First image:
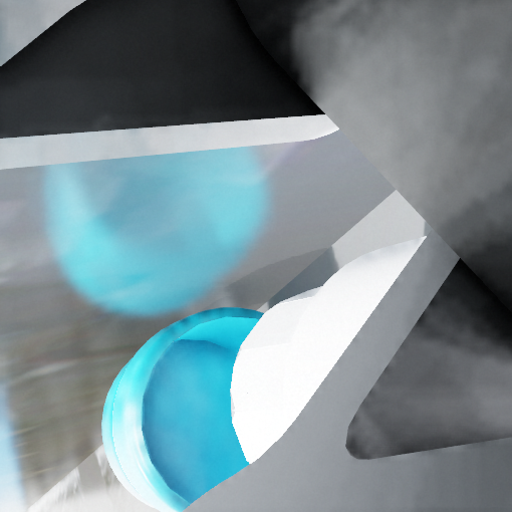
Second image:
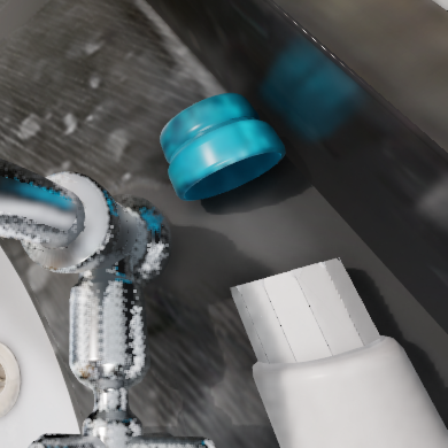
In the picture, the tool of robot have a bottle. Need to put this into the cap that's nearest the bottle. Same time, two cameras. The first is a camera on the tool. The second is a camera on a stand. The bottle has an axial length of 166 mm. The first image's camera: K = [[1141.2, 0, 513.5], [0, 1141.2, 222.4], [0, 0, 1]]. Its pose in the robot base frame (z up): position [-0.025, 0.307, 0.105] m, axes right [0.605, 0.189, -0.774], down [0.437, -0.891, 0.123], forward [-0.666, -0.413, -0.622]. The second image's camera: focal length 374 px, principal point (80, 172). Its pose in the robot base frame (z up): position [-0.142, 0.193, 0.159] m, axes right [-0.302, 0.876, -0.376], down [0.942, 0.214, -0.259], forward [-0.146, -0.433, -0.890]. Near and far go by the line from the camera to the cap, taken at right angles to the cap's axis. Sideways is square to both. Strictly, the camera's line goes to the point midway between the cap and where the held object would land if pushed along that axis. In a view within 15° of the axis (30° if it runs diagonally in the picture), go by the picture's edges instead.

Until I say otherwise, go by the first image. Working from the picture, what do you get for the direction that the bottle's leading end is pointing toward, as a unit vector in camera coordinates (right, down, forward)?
[-0.60, 0.15, 0.79]
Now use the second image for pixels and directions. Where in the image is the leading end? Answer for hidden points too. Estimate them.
(281, 273)
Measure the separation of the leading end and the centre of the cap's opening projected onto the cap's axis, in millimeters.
34.7
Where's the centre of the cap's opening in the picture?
(231, 177)
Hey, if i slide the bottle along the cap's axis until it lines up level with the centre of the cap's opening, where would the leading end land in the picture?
(231, 177)
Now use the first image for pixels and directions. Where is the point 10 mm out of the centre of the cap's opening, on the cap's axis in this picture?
(262, 409)
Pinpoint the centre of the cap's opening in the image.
(239, 414)
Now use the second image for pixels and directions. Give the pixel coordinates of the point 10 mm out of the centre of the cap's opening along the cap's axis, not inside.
(244, 203)
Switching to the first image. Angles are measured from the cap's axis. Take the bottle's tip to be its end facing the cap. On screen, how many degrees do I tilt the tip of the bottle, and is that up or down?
3°, down
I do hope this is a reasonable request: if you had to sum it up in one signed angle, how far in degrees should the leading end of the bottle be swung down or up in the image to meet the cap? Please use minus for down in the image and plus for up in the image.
-3°
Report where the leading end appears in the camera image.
(330, 394)
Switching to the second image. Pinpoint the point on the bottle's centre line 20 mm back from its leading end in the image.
(312, 339)
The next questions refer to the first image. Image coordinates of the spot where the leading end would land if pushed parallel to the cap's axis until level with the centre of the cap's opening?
(240, 412)
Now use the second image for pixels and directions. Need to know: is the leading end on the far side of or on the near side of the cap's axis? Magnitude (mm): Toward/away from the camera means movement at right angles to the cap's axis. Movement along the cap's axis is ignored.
0.3 mm to the far side
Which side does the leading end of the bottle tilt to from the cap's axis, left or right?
right
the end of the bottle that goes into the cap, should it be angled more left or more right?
left
